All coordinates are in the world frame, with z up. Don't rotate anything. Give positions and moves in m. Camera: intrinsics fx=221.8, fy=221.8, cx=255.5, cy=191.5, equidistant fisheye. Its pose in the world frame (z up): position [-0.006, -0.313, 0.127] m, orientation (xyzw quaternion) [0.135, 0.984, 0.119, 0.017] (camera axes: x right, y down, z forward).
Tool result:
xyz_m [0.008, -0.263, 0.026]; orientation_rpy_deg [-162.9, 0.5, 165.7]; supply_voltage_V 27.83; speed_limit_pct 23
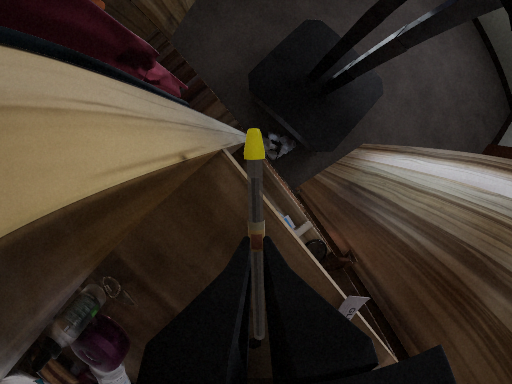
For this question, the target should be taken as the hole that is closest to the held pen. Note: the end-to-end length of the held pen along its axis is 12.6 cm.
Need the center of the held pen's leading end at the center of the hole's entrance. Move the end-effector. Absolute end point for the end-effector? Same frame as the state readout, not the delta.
[0.012, -0.263, 0.031]
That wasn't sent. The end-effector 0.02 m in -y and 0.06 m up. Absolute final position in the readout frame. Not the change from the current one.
[0.008, -0.283, 0.086]
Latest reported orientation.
[-162.9, 0.5, 165.7]
